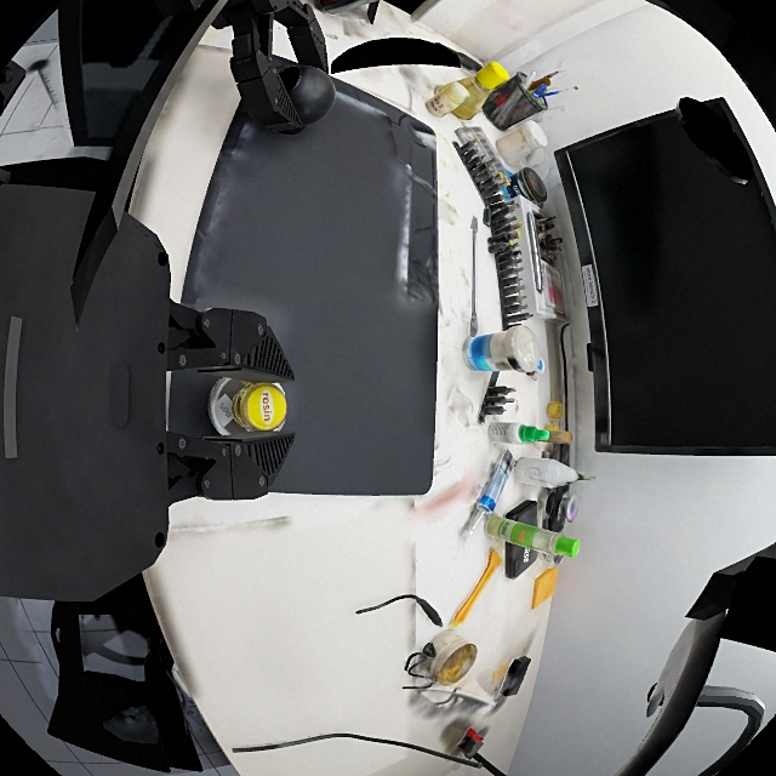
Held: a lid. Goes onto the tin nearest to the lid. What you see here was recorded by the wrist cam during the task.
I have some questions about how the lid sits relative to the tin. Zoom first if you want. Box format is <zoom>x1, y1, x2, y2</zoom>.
<zoom>170, 350, 300, 480</zoom>
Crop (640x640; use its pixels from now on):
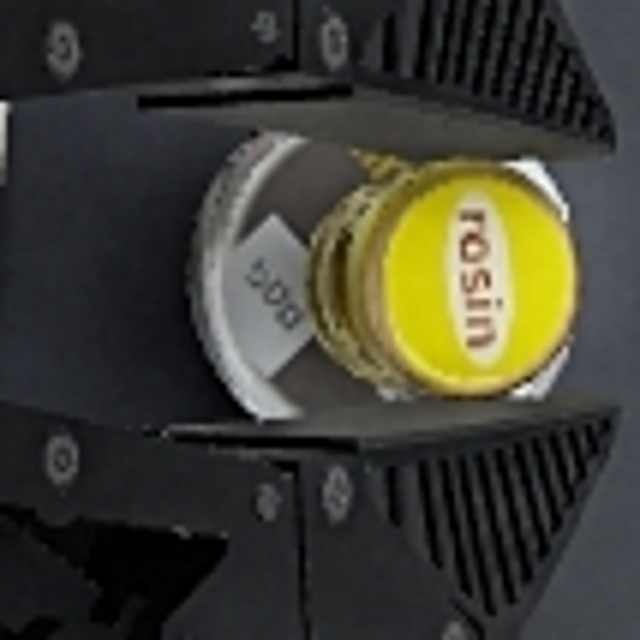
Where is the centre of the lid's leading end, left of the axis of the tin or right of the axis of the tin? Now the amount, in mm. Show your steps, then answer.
Leading end at (455, 279), tin at (419, 283)
Gap along the axis ≈ 22.0 mm
Pushed straight on, it lands at (417, 278)
Its miss has a component of 1.2 px left
Scale that way ≈ 6.85 px/mm
Offset = 1.2 / 6.85 = 0.2 mm
Answer: 0.2 mm left
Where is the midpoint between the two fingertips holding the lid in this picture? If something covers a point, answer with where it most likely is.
(515, 278)
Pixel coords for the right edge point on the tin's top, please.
(510, 284)
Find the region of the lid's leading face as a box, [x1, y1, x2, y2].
[345, 162, 561, 397]
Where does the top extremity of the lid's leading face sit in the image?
(456, 162)
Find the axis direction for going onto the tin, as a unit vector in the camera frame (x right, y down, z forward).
[-0.57, 0.04, 0.82]
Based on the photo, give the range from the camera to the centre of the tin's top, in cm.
24.5 cm
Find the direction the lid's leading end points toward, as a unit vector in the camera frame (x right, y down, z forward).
[-0.65, 0.06, 0.75]
